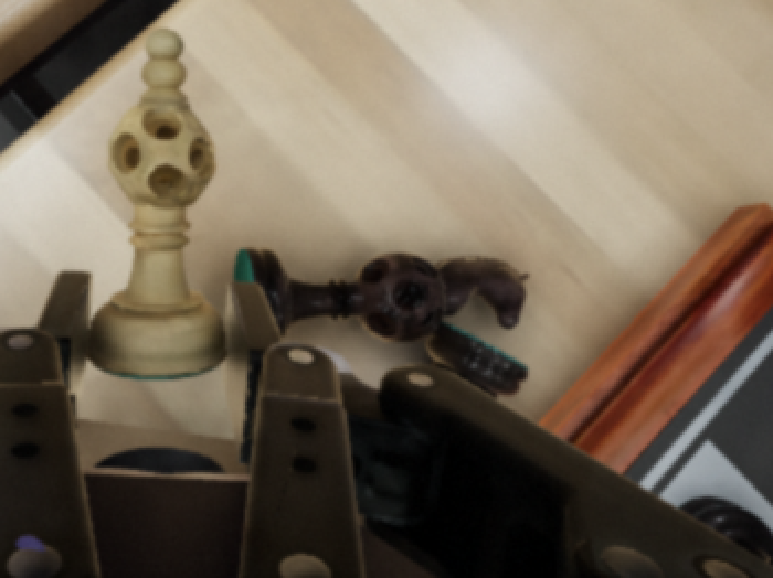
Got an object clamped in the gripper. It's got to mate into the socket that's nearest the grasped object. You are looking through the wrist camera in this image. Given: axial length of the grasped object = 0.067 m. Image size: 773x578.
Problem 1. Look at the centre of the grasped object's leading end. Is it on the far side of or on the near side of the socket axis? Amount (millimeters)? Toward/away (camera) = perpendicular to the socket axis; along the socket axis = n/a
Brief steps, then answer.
Leading end at (156, 356), socket at (157, 479)
Gap along the axis ≈ 28.5 mm
Pushed straight in, it lands at (154, 488)
Its miss has a component of 9.1 px to the near side
Scale that way ≈ 2.33 px/mm
Offset = 9.1 / 2.33 = 3.9 mm
Answer: Near side, 3.9 mm
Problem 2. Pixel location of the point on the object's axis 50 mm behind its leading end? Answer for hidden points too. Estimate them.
(159, 115)
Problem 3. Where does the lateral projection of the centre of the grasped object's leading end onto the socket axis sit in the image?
(159, 350)
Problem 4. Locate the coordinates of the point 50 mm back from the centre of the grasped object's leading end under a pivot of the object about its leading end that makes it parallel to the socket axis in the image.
(161, 115)
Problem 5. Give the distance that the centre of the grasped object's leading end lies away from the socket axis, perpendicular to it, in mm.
4.0 mm
